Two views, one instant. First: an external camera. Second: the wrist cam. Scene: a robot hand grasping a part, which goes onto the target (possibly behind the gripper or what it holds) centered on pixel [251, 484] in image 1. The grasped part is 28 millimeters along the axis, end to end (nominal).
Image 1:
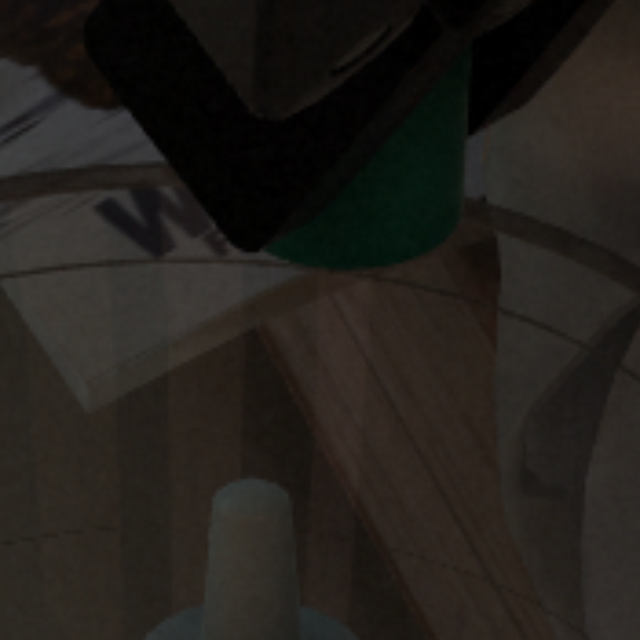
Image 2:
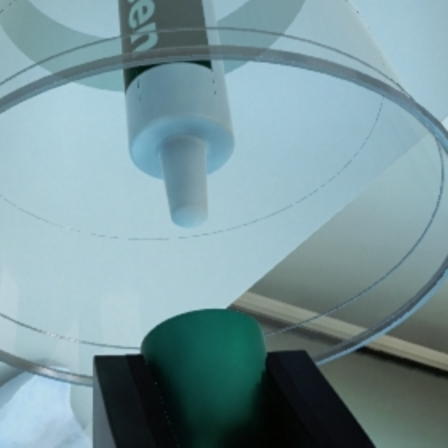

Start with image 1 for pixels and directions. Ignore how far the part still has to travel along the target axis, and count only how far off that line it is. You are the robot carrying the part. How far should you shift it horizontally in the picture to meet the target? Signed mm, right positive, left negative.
-7.2 mm
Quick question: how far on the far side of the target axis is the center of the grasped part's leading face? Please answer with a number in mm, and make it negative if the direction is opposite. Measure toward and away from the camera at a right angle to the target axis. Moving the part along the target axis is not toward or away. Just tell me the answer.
-3.8
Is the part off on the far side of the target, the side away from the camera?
No
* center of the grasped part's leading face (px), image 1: (348, 217)
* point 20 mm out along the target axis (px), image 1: (252, 257)
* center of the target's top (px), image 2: (190, 224)
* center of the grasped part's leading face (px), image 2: (200, 338)
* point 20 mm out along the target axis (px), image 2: (204, 333)
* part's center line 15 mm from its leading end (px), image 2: (212, 439)
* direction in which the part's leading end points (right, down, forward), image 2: [0.01, -0.74, 0.68]
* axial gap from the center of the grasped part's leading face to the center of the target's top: 25.6 mm
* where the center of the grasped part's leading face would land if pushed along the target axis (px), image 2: (182, 194)
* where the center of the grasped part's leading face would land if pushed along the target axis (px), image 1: (345, 510)
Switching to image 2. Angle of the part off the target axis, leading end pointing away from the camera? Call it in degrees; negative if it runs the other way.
-2
